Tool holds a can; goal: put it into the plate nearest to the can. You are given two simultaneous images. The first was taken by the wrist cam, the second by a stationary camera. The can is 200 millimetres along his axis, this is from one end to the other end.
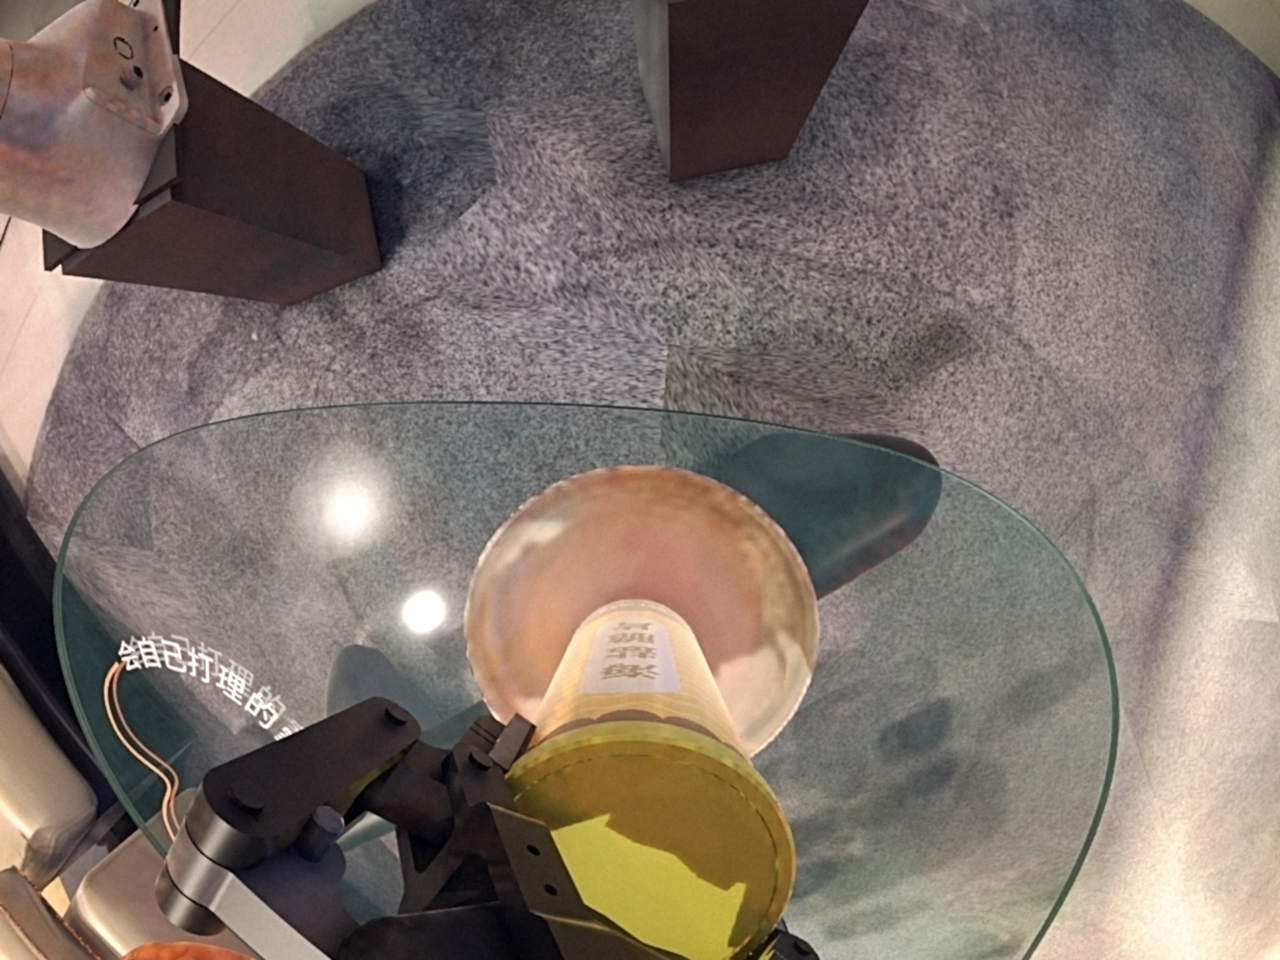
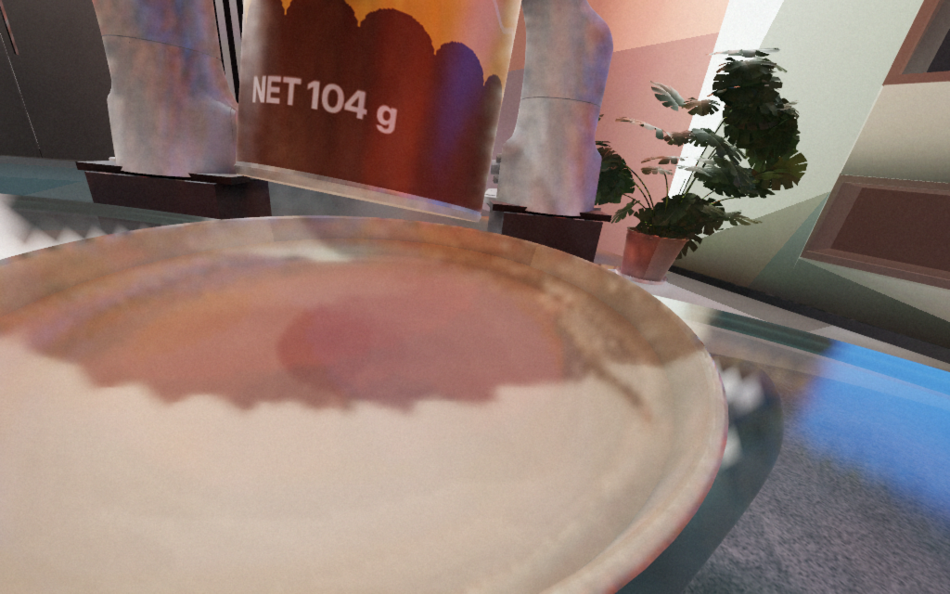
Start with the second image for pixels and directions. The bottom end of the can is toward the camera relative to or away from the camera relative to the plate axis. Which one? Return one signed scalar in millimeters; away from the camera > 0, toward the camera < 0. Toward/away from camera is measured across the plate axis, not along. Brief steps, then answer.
The second image: leading end at x=370, y=201, plate at x=375, y=275
The first image: leading end at x=633, y=664, plate at x=639, y=645
Let g be the gap along the axis, d the offset away from the second image's camera, and s the offset to the right in the second image
s ≈ -1.6 mm
In the second image it looks 22.3 mm out along the axis: 0.94 g + 0.34 d = 22.3
In the first image it looks 9.7 mm out along the axis: 0.4 g - 0.79 d - 0.47 s = 9.7
Solving: g = 23.5 mm, d = 0.6 mm
So: +0.6

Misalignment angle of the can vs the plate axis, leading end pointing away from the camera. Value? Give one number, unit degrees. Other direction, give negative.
-9

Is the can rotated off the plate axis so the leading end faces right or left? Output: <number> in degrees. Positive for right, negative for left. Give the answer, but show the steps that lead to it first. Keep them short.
Leading end at x=370, y=201
30 mm back along its center line: x=383, y=94
If it were straight, that would be at x=369, y=87
The difference has a component of 14.6 px right
At about 3.79 px/mm, that's 14.6 / 3.79 = 3.9 mm
Its back end leans asin(3.9 / 30) = 7° that way, so its leading end points left
So: -7
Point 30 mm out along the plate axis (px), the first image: x=636, y=669
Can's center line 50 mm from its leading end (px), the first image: x=633, y=691
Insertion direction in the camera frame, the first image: [0.05, -0.15, 0.99]
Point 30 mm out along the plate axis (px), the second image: x=375, y=179
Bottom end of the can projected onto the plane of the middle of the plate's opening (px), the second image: x=370, y=274
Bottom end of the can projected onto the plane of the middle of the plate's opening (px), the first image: x=636, y=645

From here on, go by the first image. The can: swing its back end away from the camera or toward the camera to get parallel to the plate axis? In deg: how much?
Away, 12°

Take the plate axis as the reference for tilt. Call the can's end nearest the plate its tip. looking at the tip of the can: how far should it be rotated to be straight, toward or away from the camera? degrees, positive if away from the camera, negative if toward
-12°
